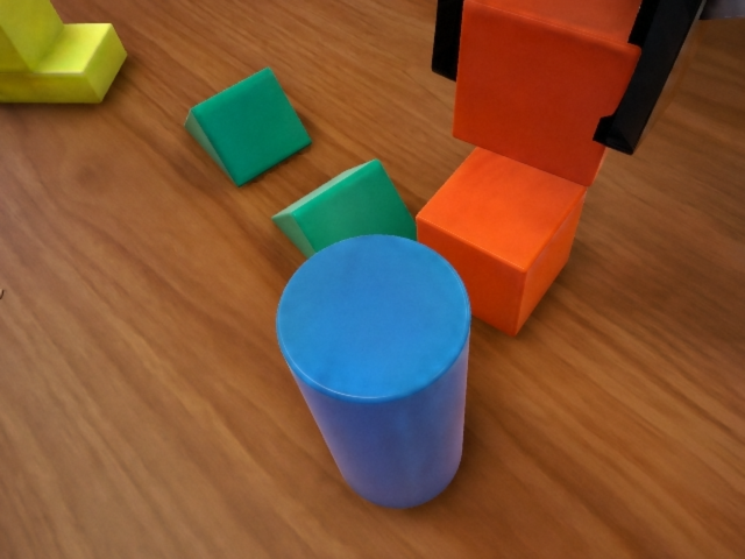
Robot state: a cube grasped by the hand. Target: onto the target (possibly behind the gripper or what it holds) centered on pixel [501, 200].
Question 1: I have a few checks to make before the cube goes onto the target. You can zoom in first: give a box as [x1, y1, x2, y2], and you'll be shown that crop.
[305, 0, 745, 440]
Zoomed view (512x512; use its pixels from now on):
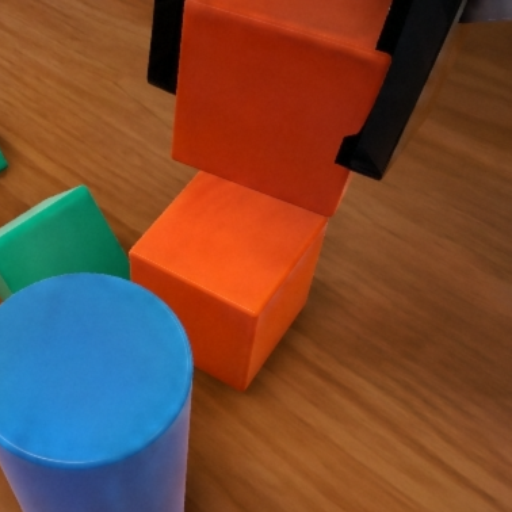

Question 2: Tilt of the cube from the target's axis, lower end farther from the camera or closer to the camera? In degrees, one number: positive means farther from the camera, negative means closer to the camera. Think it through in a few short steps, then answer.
If it were straight, the cube would be seen about 49° from end-on
It's seen about 49° from end-on
Its upper end leans 49 - 49 = 0°
Answer: 0

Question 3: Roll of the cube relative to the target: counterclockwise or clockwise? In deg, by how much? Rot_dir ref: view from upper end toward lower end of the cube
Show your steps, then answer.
Across its lower end, its midline runs from [205, 109] to [361, 163]
Matched to the target, that would run from [209, 104] to [357, 169]
So it's rolled about 6° counterclockwise
Answer: counterclockwise, 6 degrees

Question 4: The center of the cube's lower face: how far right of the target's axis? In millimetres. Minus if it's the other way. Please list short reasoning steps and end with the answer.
Lower end at [280, 135], target at [229, 233]
Gap along the axis ≈ 22.3 mm
Pushed straight on, it lands at [265, 222]
Its miss has a component of 34.7 px right
Scale that way ≈ 5.1 px/mm
Offset = 34.7 / 5.1 = 6.8 mm
Answer: 6.8

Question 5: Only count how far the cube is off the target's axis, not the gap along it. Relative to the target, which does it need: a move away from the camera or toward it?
toward

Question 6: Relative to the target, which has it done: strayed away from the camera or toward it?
away

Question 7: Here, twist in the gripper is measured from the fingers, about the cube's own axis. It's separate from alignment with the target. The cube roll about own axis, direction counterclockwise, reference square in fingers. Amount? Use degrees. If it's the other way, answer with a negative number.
5

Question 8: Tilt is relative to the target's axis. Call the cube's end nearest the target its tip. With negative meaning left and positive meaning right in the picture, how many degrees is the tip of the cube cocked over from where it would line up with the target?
-4°

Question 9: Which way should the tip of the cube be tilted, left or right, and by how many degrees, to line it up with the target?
Right, 4 degrees

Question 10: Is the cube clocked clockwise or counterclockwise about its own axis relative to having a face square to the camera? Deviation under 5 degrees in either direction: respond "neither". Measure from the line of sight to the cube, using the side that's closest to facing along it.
clockwise
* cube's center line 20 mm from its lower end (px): [307, 33]
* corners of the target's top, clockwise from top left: [204, 161], [332, 214], [257, 317], [126, 251]
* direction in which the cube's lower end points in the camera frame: [0.04, 0.55, 0.84]
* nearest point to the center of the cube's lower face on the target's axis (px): [238, 147]
